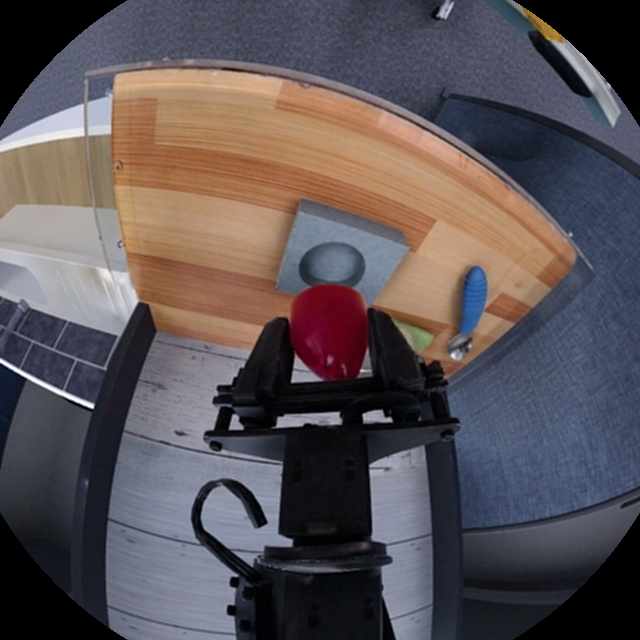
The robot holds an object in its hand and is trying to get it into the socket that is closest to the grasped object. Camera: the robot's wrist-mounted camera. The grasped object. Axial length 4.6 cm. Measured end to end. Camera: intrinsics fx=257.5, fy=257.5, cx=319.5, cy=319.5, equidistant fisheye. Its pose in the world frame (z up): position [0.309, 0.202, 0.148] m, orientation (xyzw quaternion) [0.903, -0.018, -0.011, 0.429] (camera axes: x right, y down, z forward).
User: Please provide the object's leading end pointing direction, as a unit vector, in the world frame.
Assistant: [-0.02, 0.05, -1.00]

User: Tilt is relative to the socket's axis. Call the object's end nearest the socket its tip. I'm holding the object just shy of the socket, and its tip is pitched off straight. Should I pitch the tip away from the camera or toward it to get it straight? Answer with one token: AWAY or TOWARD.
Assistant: AWAY

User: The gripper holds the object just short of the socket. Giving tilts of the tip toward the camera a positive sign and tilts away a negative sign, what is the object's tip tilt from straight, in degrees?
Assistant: +2.9°

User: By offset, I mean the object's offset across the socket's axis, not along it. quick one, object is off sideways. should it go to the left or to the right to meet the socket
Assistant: to the right

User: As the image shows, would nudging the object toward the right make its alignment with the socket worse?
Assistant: No

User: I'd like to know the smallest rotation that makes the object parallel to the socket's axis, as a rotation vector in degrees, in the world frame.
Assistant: [-3, -1, 0]

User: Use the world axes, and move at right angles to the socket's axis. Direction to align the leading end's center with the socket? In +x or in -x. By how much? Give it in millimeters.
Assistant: +x, 3.2 mm

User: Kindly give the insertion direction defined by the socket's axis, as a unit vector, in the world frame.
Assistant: [0.00, 0.00, -1.00]
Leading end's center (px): (328, 310)
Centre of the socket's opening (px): (332, 269)
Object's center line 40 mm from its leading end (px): (331, 377)
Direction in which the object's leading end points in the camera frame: [-0.02, -0.80, 0.59]
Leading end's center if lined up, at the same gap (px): (334, 309)
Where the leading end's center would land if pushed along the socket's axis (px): (327, 270)
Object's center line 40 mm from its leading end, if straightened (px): (329, 375)
